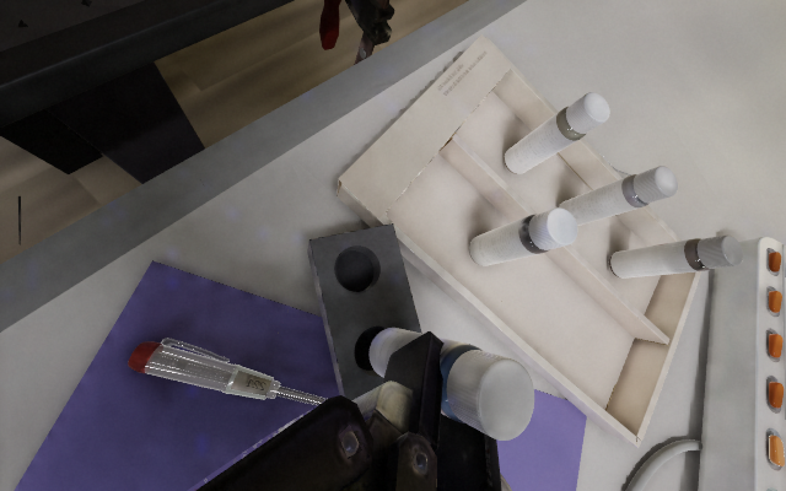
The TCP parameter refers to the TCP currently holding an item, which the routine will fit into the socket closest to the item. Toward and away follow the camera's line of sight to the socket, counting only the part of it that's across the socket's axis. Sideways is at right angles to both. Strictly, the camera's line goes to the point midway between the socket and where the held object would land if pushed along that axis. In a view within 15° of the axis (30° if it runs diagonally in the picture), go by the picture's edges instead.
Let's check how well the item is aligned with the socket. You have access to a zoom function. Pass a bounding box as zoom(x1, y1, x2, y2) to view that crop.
zoom(330, 220, 520, 410)
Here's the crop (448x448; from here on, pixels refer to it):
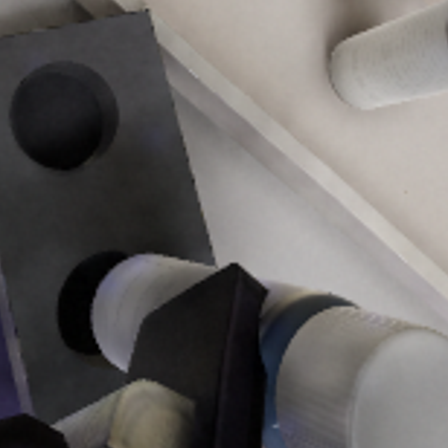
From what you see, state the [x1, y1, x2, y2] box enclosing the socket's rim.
[56, 250, 167, 368]
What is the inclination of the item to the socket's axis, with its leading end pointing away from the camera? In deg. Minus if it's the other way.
-8.0
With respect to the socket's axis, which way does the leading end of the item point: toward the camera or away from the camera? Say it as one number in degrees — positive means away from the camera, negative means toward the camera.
-8.0
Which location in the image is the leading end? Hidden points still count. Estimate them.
[141, 310]
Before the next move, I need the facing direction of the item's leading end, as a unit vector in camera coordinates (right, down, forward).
[-0.42, 0.15, 0.89]
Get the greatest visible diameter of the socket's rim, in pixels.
119 px
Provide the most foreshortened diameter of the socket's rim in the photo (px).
109 px
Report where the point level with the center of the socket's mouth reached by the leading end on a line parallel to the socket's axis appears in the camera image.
[124, 302]
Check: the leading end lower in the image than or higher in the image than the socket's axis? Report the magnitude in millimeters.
Higher, 2.3 mm
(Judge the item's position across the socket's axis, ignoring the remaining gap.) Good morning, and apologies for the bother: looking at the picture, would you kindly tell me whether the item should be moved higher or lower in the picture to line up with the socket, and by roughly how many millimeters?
Lower, by 2.3 mm
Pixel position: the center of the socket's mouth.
[113, 308]
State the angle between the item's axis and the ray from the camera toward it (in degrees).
26.2°
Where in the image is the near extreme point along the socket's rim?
[63, 283]
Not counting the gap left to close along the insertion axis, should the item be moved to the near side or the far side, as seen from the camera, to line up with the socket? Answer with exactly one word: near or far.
near
